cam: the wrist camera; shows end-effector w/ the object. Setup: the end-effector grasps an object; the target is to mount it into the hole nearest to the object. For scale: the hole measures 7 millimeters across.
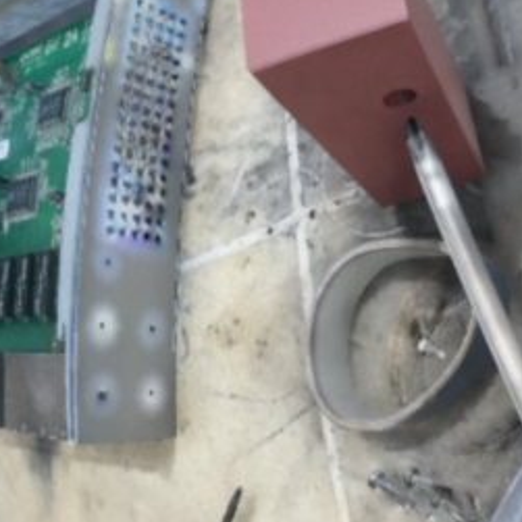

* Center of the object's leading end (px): (409, 117)
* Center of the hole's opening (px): (399, 97)
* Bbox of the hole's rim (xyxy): [382, 88, 417, 106]
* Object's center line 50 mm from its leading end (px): (501, 341)
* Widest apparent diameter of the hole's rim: 36 px
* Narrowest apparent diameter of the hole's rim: 17 px
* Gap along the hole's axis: 1.1 mm
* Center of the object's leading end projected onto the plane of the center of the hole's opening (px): (408, 112)
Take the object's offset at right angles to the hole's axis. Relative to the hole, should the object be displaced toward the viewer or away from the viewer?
Toward the viewer
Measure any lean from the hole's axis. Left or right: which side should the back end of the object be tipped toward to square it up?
Left
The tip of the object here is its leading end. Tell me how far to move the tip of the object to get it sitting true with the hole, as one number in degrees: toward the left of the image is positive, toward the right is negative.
-8°
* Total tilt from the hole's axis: 8°
